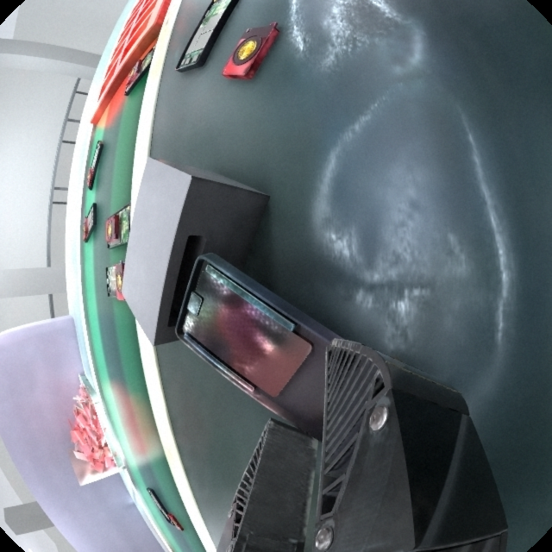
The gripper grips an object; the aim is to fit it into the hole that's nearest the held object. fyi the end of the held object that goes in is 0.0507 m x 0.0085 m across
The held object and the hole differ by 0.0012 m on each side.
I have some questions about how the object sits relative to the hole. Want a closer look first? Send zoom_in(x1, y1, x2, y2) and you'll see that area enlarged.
zoom_in(120, 160, 400, 440)
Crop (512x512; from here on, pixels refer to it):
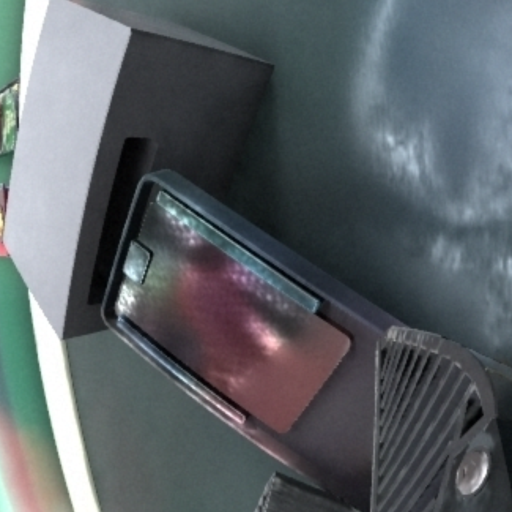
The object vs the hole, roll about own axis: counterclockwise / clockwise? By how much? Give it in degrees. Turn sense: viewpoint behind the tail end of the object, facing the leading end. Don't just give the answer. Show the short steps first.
Across its leading end, its midline runs from [107, 310] to [152, 168]
Matched to the hole, that would run from [106, 310] to [153, 168]
So it's rolled about 2° counterclockwise
=> 2° counterclockwise
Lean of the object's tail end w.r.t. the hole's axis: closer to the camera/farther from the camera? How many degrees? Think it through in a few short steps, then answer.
If it were straight, the object would be seen about 47° from end-on
It's seen about 63° from end-on
Its tail end leans 63 - 47 = 16° farther from the camera, so its leading end points closer to the camera
=> 16° farther
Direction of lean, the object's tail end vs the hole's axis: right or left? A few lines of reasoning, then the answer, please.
Leading end at [126, 246]
50 mm back along its center line: [280, 363]
If it were straight, that would be at [252, 375]
The difference has a component of 29.3 px right
At about 4.45 px/mm, that's 29.3 / 4.45 = 6.6 mm
Its tail end leans asin(6.6 / 50) = 8° that way, so its leading end points left
=> Right
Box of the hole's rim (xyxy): [86, 136, 160, 306]
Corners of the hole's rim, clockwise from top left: [125, 136], [160, 138], [116, 300], [86, 306]
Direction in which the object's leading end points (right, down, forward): [-0.81, -0.53, 0.24]
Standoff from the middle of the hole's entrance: 6.8 mm
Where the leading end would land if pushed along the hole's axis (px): [114, 233]
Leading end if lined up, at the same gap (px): [131, 241]
